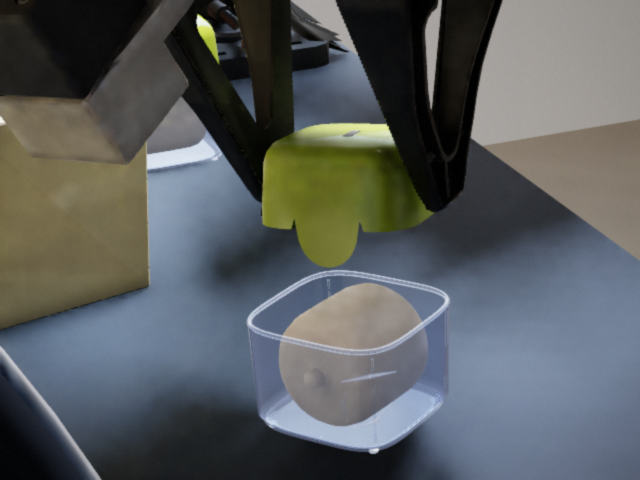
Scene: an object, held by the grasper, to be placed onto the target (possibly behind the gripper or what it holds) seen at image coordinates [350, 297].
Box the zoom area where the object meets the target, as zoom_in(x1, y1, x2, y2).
zoom_in(170, 30, 460, 320)
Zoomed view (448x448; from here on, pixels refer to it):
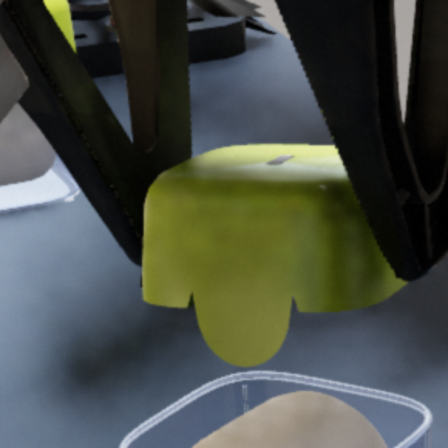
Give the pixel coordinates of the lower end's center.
[285, 336]
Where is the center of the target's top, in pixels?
[279, 413]
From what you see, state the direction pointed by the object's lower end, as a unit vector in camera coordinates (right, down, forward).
[0.03, 0.98, 0.21]
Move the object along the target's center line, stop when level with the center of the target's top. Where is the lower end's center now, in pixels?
[290, 409]
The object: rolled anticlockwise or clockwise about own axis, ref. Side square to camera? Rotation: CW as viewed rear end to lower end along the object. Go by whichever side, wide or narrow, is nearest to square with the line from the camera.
clockwise
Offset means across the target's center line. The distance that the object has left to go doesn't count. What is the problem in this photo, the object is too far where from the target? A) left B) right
B
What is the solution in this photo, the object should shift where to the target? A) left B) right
A
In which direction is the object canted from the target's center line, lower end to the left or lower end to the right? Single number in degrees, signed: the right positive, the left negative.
-1.4
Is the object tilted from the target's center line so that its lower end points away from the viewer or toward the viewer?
toward
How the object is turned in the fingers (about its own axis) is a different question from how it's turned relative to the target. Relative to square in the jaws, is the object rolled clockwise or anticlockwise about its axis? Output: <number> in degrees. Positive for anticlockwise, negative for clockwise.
+15.2
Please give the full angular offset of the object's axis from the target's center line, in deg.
9.4°
